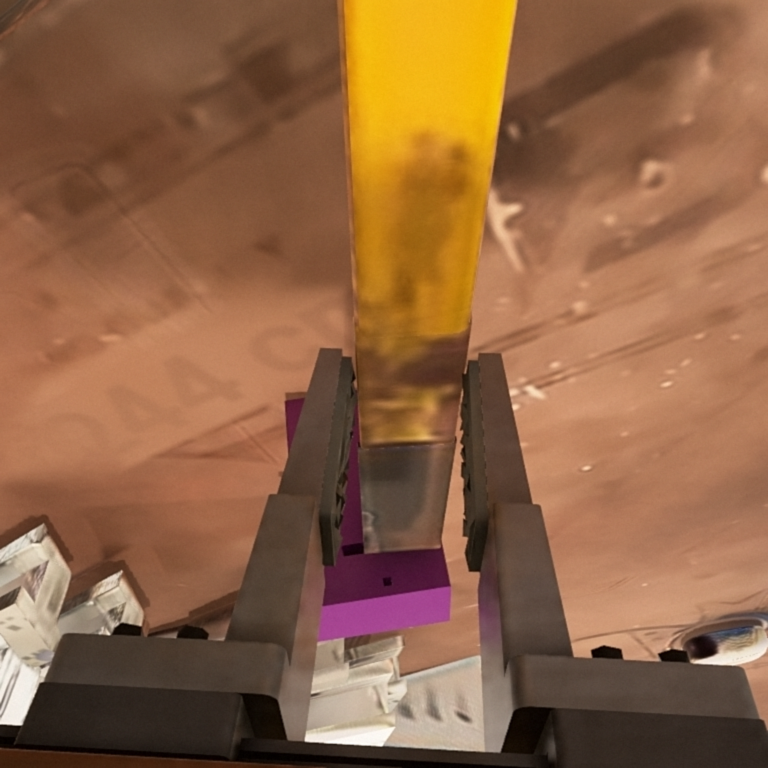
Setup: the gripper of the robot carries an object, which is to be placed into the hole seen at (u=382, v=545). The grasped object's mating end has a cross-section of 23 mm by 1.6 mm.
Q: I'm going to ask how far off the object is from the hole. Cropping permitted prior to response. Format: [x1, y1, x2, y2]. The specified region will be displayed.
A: [290, 400, 530, 640]
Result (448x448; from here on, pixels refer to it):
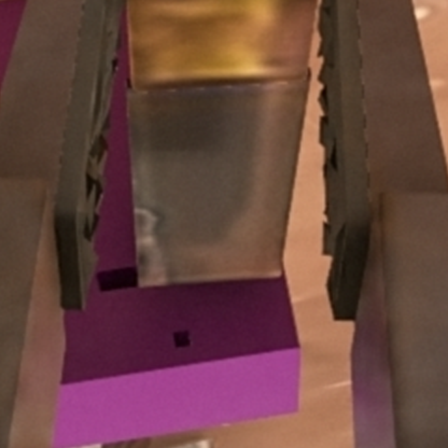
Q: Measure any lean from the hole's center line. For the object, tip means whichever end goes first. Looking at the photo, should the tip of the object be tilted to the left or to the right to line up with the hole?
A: To the right.
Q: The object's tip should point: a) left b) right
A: b
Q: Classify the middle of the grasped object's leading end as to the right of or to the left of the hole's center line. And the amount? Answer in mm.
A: Right, 6.0 mm
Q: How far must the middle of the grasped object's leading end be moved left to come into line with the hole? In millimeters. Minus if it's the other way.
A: 6.0
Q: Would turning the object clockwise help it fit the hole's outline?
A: No.
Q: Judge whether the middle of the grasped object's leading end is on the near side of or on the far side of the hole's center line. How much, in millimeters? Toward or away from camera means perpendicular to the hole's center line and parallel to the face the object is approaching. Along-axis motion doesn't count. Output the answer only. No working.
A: Near side, 3.8 mm
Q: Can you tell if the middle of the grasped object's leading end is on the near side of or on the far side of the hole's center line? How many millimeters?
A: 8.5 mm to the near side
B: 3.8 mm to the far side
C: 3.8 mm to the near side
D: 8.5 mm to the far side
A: C
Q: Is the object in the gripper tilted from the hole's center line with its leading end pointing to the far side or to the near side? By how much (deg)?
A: Far side, 1°
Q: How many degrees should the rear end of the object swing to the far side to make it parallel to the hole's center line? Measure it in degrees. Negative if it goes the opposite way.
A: 1
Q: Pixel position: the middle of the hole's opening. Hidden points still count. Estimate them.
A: [171, 270]
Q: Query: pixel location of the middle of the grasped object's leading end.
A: [209, 277]
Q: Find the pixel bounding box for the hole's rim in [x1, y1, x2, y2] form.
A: [95, 248, 248, 292]
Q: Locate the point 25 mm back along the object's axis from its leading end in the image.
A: [212, 210]
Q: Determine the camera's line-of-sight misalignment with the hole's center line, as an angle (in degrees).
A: 24°
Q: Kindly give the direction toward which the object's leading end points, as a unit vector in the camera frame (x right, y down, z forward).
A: [0.00, 0.58, 0.81]
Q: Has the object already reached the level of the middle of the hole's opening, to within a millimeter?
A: No
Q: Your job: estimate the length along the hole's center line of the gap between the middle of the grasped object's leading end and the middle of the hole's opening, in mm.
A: 3.9 mm
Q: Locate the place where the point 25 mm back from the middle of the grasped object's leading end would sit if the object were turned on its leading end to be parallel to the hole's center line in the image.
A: [203, 207]
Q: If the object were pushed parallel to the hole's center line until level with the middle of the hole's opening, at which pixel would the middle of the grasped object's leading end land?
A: [210, 287]
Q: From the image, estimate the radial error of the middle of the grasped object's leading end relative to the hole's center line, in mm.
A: 7.1 mm
